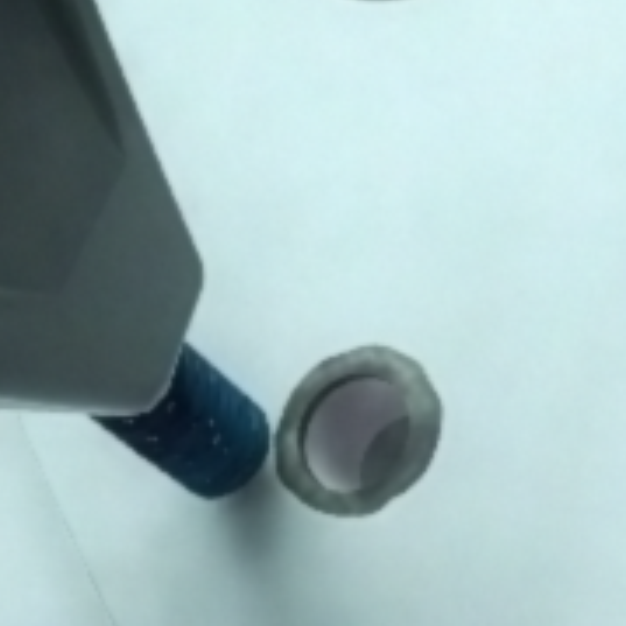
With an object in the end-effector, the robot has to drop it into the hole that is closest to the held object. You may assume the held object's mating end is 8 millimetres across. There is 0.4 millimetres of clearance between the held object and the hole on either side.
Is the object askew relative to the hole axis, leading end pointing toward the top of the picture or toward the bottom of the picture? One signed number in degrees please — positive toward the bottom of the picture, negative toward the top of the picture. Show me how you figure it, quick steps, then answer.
Leading end at (226, 450)
10 mm back along its center line: (146, 385)
If it were straight, that would be at (143, 405)
The difference has a component of 18.3 px toward the top of the picture
At about 14.98 px/mm, that's 18.3 / 14.98 = 1.2 mm
Its tail end leans asin(1.2 / 10) = 7° that way, so its leading end points toward the bottom of the picture
Answer: 7

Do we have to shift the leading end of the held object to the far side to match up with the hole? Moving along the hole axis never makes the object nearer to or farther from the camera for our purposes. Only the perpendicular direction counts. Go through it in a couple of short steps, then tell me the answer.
Leading end at (226, 450), hole at (352, 431)
Gap along the axis ≈ 3.1 mm
Pushed straight in, it lands at (249, 462)
Its miss has a component of 74.3 px to the far side
Scale that way ≈ 11.49 px/mm
Offset = 74.3 / 11.49 = 6.5 mm
Answer: no

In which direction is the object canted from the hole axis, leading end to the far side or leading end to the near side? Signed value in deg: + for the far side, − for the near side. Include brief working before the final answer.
If it were straight, the object would be seen about 37° from end-on
It's seen about 42° from end-on
Its tail end leans 42 - 37 = 5° to the far side, so its leading end points to the near side
Answer: -5

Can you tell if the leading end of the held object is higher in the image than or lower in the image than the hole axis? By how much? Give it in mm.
lower, 5.7 mm
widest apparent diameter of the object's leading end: 110 px
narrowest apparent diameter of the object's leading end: 84 px
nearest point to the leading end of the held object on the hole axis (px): (331, 418)
